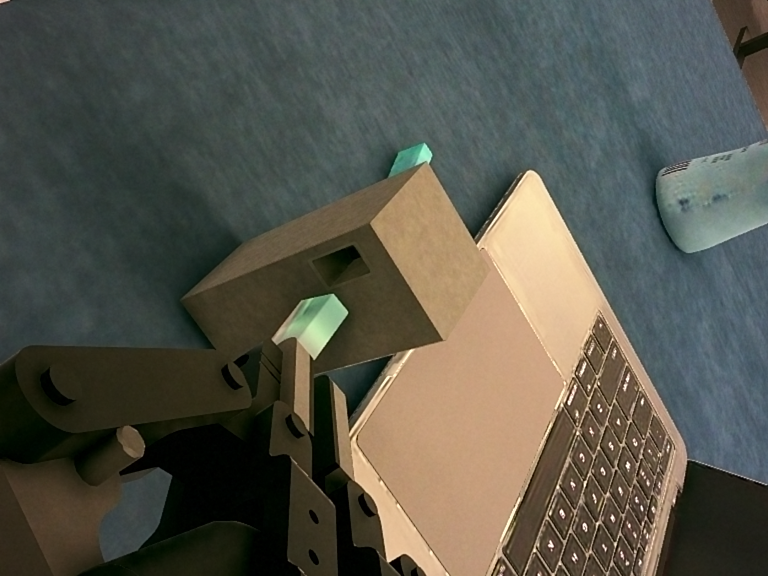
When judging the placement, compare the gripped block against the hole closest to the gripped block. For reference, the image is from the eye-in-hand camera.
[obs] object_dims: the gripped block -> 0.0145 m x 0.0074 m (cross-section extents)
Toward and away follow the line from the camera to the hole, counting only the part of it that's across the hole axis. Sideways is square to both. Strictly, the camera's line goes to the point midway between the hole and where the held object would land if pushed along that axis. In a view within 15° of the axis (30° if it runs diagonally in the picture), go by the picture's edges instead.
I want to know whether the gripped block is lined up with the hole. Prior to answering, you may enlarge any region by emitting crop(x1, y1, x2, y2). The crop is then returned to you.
crop(290, 210, 450, 370)
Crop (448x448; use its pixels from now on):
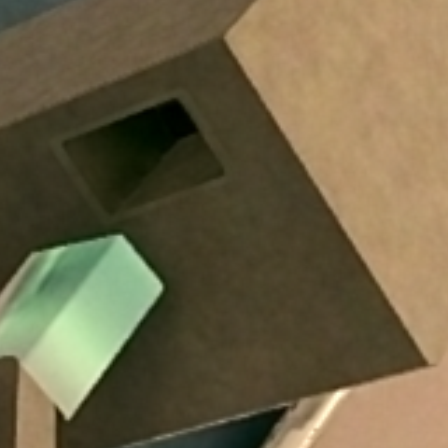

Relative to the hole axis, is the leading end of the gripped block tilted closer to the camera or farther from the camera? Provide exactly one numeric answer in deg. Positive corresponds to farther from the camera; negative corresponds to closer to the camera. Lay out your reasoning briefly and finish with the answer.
If it were straight, the gripped block would be seen about 47° from end-on
It's seen about 59° from end-on
Its back end leans 59 - 47 = 12° farther from the camera, so its leading end points closer to the camera
Answer: -12

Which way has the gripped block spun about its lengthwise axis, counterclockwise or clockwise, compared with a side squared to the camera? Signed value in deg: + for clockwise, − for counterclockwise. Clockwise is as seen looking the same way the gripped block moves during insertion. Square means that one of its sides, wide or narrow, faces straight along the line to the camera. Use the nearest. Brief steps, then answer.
Across its leading end, its midline runs from (75, 241) to (120, 295)
Square to the camera, that would run from (68, 246) to (128, 291)
So it's rolled about 25° clockwise
Answer: 25

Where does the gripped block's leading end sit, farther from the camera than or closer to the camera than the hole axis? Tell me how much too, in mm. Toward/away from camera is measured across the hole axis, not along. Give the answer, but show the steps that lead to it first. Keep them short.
Leading end at (98, 268), hole at (142, 158)
Gap along the axis ≈ 5.6 mm
Pushed straight in, it lands at (124, 237)
Its miss has a component of 70.9 px farther from the camera
Scale that way ≈ 7.15 px/mm
Offset = 70.9 / 7.15 = 9.9 mm
Answer: 9.9 mm farther
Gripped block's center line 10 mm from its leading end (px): (44, 340)
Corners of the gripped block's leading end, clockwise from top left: (31, 251), (121, 231), (167, 286), (76, 303)
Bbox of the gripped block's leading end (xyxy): [31, 231, 167, 303]
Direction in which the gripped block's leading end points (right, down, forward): [0.48, -0.67, 0.56]
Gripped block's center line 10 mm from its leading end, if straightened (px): (48, 326)
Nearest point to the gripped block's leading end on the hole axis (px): (114, 189)
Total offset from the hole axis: 10.6 mm
